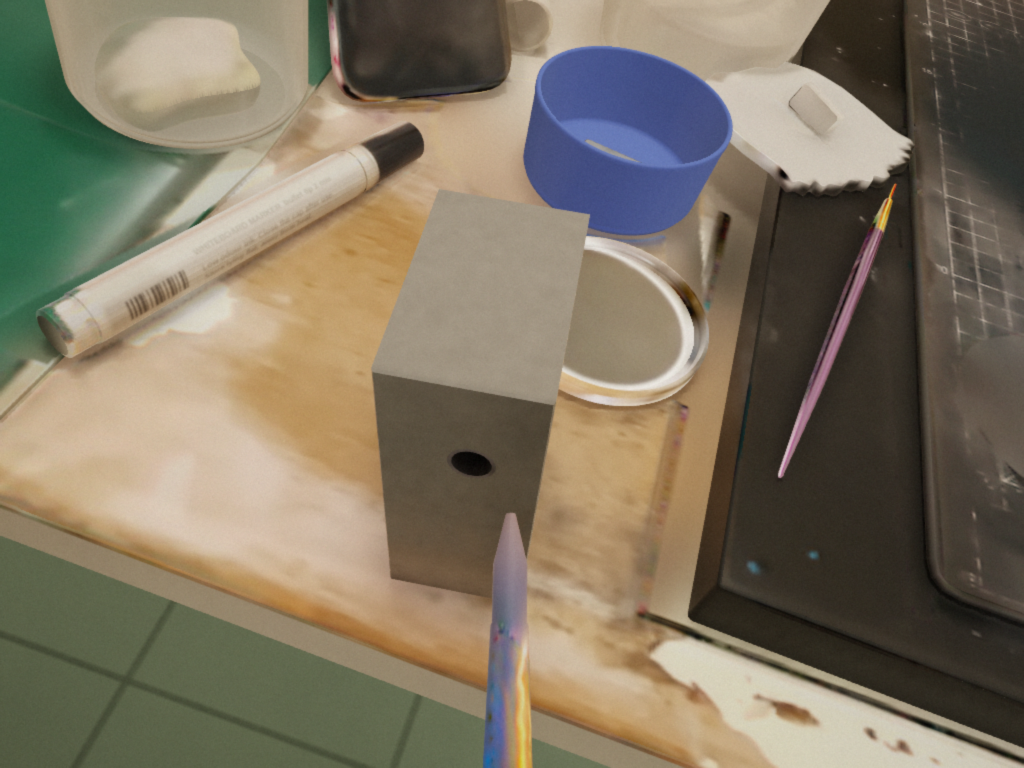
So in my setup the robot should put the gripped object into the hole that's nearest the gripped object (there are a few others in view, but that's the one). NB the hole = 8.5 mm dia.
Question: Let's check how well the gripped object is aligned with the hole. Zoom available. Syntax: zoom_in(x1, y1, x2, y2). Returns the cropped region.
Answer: zoom_in(330, 360, 660, 690)
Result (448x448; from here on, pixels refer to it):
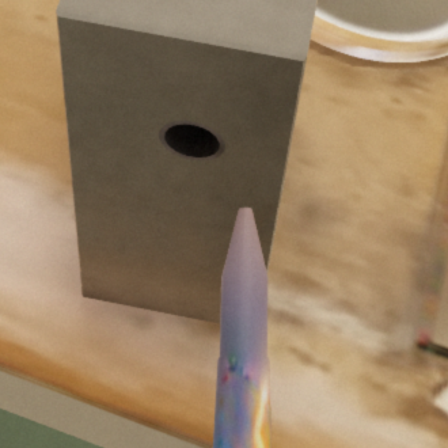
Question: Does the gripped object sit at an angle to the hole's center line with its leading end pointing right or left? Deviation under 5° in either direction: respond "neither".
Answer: Left
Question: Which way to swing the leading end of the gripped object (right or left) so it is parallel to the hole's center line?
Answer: Right
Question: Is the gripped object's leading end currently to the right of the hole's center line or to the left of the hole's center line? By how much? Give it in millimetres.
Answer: Right, 10.0 mm
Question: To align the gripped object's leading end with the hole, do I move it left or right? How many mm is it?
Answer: Left, 10.0 mm
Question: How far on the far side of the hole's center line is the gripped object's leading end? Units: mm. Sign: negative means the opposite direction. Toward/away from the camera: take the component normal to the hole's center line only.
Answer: 1.5
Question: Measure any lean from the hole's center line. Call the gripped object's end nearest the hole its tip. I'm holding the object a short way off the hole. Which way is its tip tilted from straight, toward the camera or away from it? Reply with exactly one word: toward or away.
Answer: toward
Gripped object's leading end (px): [245, 209]
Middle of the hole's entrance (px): [191, 141]
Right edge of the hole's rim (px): [219, 147]
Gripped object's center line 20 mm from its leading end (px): [243, 347]
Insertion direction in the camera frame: [0.17, -0.75, 0.64]
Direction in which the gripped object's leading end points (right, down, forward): [0.01, -0.90, 0.43]
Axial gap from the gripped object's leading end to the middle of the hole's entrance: 8.6 mm
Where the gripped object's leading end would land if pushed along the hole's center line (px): [255, 161]
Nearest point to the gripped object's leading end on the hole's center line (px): [179, 188]
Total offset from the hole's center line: 10.2 mm
